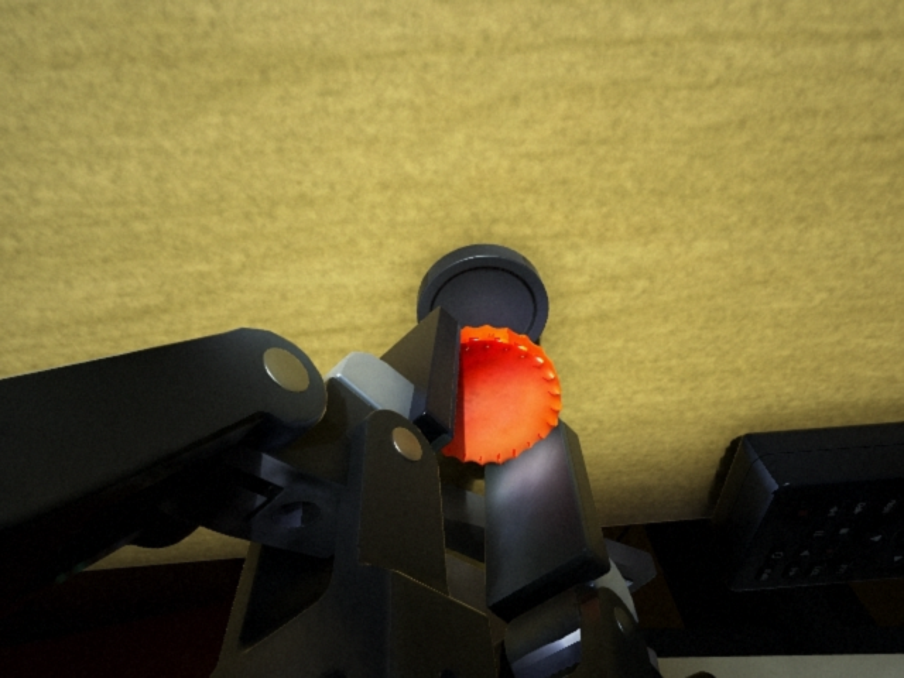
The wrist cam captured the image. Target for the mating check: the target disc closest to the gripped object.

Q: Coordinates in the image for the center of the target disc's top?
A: x=483, y=315

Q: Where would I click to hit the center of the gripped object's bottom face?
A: x=484, y=389

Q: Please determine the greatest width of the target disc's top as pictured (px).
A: 134 px

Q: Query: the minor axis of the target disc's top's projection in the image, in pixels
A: 111 px

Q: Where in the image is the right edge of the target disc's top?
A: x=549, y=303

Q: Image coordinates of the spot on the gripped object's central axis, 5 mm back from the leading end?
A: x=484, y=402

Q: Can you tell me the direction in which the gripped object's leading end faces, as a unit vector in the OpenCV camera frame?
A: [0.06, -0.47, 0.88]

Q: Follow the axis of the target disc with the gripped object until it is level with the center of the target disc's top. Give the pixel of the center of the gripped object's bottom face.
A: x=475, y=337

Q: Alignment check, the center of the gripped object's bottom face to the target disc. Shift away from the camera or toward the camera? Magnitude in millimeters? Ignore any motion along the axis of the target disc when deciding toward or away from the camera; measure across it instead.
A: Toward, 6 mm

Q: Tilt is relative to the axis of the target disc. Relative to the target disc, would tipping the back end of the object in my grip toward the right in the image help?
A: Yes

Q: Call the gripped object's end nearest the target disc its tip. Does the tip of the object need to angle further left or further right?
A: Further left

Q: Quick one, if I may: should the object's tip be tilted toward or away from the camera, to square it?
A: Toward

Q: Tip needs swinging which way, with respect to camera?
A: Toward the camera.
